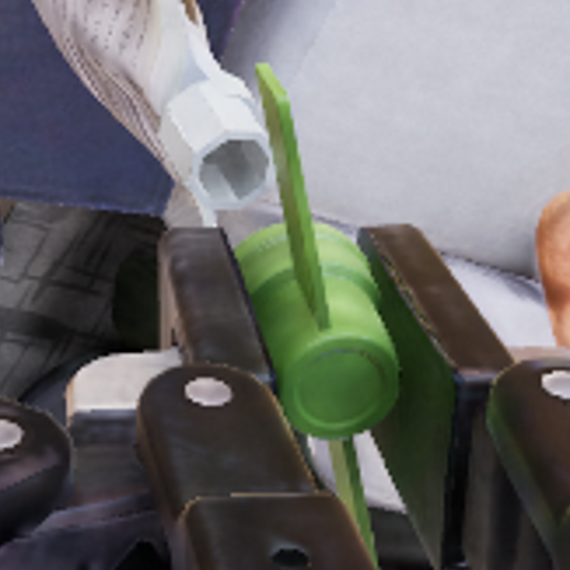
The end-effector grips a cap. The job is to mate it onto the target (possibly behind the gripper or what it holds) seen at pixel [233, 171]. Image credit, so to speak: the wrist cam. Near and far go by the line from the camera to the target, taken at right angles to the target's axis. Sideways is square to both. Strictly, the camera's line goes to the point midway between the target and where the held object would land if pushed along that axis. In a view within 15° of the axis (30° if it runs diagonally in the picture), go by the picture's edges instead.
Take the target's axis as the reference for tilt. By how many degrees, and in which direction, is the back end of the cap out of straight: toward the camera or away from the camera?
10°, toward the camera
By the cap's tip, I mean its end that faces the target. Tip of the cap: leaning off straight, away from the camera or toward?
Away
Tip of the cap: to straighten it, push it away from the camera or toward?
Toward
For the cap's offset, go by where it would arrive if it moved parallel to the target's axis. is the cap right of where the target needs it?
no
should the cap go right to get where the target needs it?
yes
